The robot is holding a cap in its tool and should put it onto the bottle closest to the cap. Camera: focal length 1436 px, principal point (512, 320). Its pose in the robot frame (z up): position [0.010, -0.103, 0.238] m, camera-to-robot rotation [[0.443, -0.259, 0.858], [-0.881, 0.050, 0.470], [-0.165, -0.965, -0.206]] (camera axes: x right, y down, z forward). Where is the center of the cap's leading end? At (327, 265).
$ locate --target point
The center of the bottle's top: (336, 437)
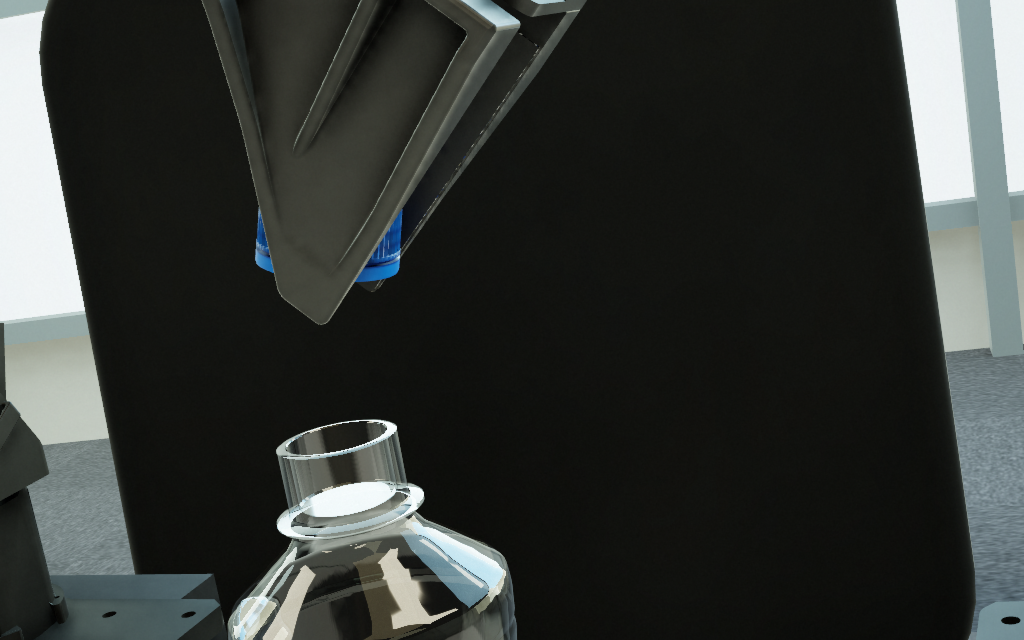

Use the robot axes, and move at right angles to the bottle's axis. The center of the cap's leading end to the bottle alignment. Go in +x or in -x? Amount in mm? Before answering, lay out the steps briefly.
Move right ≈ -5.5 mm, along [0.59, -0.81, 0.00]
Move away from the camera ≈ -16.2 mm, along [0.81, 0.59, 0.00]
x: -5.5 × 0.59 + -16.2 × 0.81 = -16.4 mm
=> 16.4 mm -x
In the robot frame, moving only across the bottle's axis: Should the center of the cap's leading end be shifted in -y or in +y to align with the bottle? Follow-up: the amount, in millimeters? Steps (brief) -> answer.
Move right ≈ -5.5 mm, along [0.59, -0.81, 0.00]
Move away from the camera ≈ -16.2 mm, along [0.81, 0.59, 0.00]
y: -5.5 × -0.81 + -16.2 × 0.59 = -5.1 mm
=> 5.1 mm -y
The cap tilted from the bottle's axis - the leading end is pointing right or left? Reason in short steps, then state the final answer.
Leading end at (327, 265)
10 mm back along its center line: (330, 221)
If it were straight, that would be at (319, 221)
The difference has a component of 11.0 px right
At about 4.52 px/mm, that's 11.0 / 4.52 = 2.4 mm
Its tail end leans asin(2.4 / 10) = 14° that way, so its leading end points left
=> Left
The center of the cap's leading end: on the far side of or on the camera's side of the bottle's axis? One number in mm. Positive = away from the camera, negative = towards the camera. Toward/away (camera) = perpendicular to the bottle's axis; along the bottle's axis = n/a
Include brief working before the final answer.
Leading end at (327, 265), bottle at (336, 437)
Gap along the axis ≈ 35.2 mm
Pushed straight on, it lands at (356, 414)
Its miss has a component of 18.5 px away from the camera
Scale that way ≈ 1.14 px/mm
Offset = 18.5 / 1.14 = 16.2 mm
=> 16.2
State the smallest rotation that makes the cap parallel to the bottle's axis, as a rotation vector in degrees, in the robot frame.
[-14, -4, 0]
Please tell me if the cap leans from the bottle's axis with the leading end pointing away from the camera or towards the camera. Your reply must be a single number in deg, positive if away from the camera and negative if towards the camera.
5
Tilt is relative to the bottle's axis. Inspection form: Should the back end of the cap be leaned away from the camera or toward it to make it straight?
The back end should be leaned 5° away from the camera.
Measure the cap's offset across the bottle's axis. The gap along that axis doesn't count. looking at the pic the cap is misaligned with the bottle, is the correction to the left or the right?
to the left
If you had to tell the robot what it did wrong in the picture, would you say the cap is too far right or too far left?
I'd say it's too far right.
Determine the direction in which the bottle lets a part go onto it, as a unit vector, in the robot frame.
[0.00, 0.00, -1.00]
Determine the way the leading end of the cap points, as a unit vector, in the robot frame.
[-0.08, 0.25, -0.97]
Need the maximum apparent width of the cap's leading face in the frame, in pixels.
144
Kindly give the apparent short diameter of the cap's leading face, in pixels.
32
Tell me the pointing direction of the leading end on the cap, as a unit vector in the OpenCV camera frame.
[-0.09, 0.96, 0.25]
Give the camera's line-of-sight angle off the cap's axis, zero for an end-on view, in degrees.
77
